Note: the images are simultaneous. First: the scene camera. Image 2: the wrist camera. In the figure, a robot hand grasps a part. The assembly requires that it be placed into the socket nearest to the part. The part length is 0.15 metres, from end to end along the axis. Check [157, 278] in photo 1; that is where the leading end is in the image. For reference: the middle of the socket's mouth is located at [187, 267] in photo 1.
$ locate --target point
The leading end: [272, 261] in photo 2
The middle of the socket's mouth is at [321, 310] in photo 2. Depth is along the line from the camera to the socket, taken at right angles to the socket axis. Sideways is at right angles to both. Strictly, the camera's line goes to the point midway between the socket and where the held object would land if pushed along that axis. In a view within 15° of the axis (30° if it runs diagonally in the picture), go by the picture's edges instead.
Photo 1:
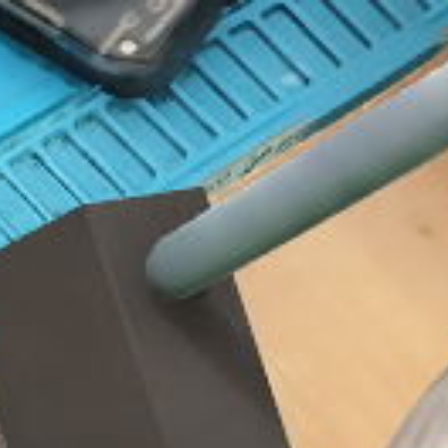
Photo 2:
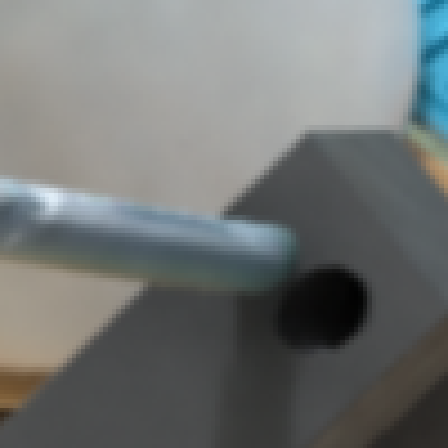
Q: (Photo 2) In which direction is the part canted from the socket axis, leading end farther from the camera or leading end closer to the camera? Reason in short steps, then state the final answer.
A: If it were straight, the part would be seen about 20° from end-on
It's seen about 19° from end-on
Its rear end leans 20 - 19 = 1° closer to the camera, so its leading end points farther from the camera
Answer: Farther
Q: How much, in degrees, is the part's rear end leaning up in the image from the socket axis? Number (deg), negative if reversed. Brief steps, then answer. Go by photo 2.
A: Leading end at [272, 261]
30 mm back along its center line: [133, 237]
If it were straight, that would be at [128, 281]
The difference has a component of 42.9 px up in the image
At about 15.01 px/mm, that's 42.9 / 15.01 = 2.9 mm
Its rear end leans asin(2.9 / 30) = 6° that way, so its leading end points down in the image
Answer: 6
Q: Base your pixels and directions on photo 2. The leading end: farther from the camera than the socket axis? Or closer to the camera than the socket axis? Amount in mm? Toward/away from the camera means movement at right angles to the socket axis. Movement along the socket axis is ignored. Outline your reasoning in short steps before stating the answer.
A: Photo 2: leading end at [272, 261], socket at [321, 310]
Photo 1: leading end at [157, 278], socket at [187, 267]
Let g be the gap along the axis, d the offset away from photo 2's camera, and s the offset downward in photo 2
s ≈ -4.2 mm
In photo 2 it looks 3.0 mm out along the axis: 0.32 g + 0.95 d + 0.03 s = 3.0
In photo 1 it looks -3.1 mm out along the axis: 0.75 g - 0.42 d + 0.51 s = -3.1
Solving: g = 0.5 mm, d = 3.1 mm
Answer: Farther, 3.1 mm
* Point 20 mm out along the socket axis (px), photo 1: [333, 200]
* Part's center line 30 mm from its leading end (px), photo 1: [368, 148]
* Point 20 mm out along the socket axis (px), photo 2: [233, 327]
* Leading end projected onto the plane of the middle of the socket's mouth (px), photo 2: [274, 261]
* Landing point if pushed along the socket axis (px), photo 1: [154, 279]
